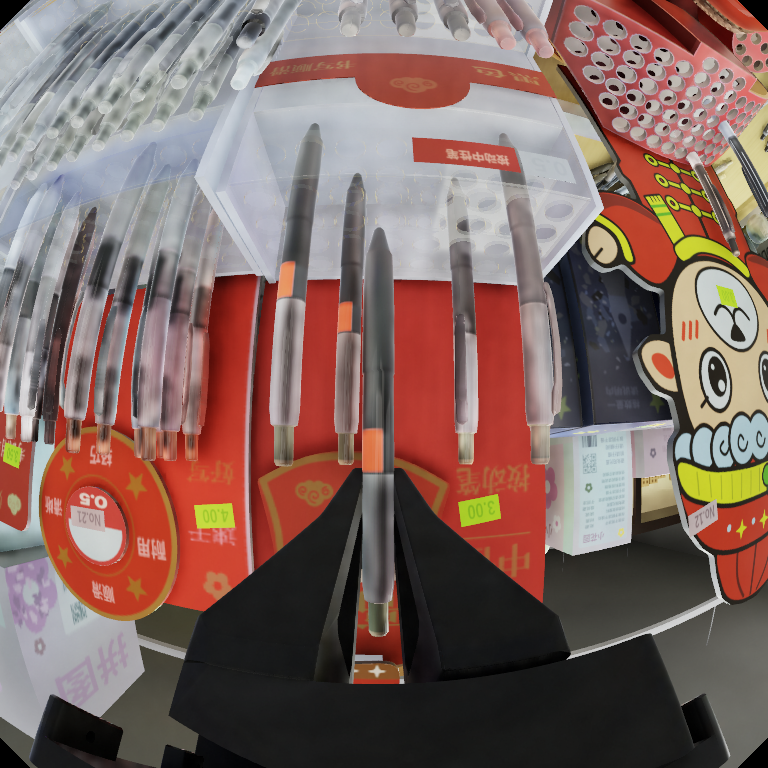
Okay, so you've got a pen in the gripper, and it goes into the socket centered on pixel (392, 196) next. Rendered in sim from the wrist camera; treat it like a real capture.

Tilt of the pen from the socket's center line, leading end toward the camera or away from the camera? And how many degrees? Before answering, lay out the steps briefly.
If it were straight, the pen would be seen about 53° from end-on
It's seen about 52° from end-on
Its back end leans 53 - 52 = 1° toward the camera, so its leading end points away from the camera
So: 1° away
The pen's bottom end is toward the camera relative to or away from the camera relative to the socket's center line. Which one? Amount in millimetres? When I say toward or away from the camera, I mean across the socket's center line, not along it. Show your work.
Leading end at (379, 229), socket at (392, 196)
Gap along the axis ≈ 9.3 mm
Pushed straight in, it lands at (379, 211)
Its miss has a component of 14.7 px away from the camera
Scale that way ≈ 1.62 px/mm
Offset = 14.7 / 1.62 = 9.1 mm
So: 9.1 mm away
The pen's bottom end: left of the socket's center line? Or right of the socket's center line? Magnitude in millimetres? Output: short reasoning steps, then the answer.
Leading end at (379, 229), socket at (392, 196)
Gap along the axis ≈ 9.3 mm
Pushed straight in, it lands at (379, 211)
Its miss has a component of 13.0 px left
Scale that way ≈ 2.58 px/mm
Offset = 13.0 / 2.58 = 5.0 mm
So: 5.0 mm left
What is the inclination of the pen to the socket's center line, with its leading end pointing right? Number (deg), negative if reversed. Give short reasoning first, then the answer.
Leading end at (379, 229)
50 mm back along its center line: (378, 350)
If it were straight, that would be at (378, 351)
The difference has a component of 0.4 px right
At about 3.01 px/mm, that's 0.4 / 3.01 = 0.1 mm
Its back end leans asin(0.1 / 50) = 0° that way
So: 0
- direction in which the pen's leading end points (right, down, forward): [0.00, -0.97, 0.24]
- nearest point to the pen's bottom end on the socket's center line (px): (392, 214)
